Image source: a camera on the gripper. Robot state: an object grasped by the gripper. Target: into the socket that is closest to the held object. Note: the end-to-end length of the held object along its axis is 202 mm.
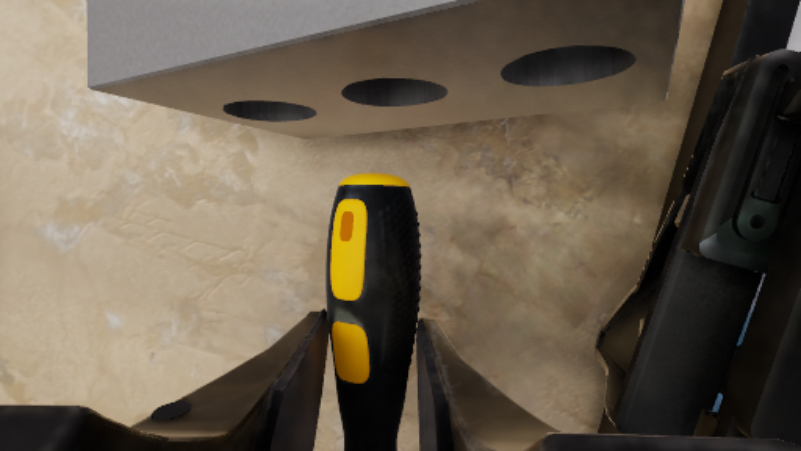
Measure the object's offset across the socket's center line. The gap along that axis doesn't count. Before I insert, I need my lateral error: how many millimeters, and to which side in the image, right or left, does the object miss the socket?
6.1 mm, left
